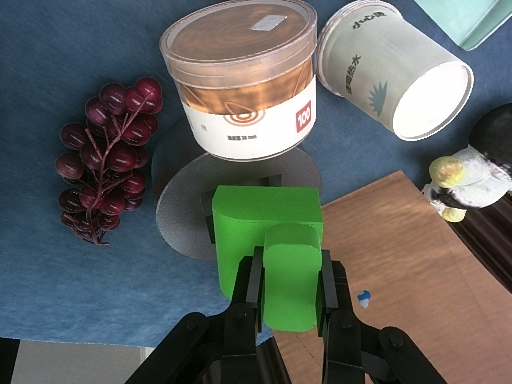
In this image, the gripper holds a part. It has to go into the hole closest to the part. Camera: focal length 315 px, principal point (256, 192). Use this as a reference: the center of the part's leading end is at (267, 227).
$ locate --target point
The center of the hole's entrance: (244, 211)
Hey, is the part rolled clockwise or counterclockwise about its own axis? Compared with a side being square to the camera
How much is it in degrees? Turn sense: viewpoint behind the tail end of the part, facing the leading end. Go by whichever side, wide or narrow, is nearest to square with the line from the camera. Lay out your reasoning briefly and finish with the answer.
Across its leading end, its midline runs from (221, 226) to (314, 229)
Square to the camera, that would run from (221, 222) to (313, 233)
So it's rolled about 6° counterclockwise
Answer: Counterclockwise, 6°
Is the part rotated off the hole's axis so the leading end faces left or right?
Right
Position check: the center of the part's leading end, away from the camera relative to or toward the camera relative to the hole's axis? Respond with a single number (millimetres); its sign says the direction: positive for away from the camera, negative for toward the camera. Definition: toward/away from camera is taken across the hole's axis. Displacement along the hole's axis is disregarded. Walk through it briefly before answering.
Leading end at (267, 227), hole at (244, 211)
Gap along the axis ≈ 40.4 mm
Pushed straight in, it lands at (250, 187)
Its miss has a component of 20.1 px toward the camera
Scale that way ≈ 0.87 px/mm
Offset = 20.1 / 0.87 = 23.1 mm
Answer: -23.1
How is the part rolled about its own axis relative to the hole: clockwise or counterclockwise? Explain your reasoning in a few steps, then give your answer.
Across its leading end, its midline runs from (221, 226) to (314, 229)
Matched to the hole, that would run from (222, 228) to (314, 227)
So it's rolled about 3° clockwise
Answer: Clockwise
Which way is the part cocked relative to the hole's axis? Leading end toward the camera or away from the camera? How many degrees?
Away, 23°
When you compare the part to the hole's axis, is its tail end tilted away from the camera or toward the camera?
Toward
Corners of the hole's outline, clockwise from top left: (198, 193), (281, 173), (280, 225), (211, 244)
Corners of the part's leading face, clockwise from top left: (218, 185), (317, 187), (311, 266), (224, 262)
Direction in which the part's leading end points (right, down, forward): [0.10, -0.46, 0.88]
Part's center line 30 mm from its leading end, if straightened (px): (283, 265)
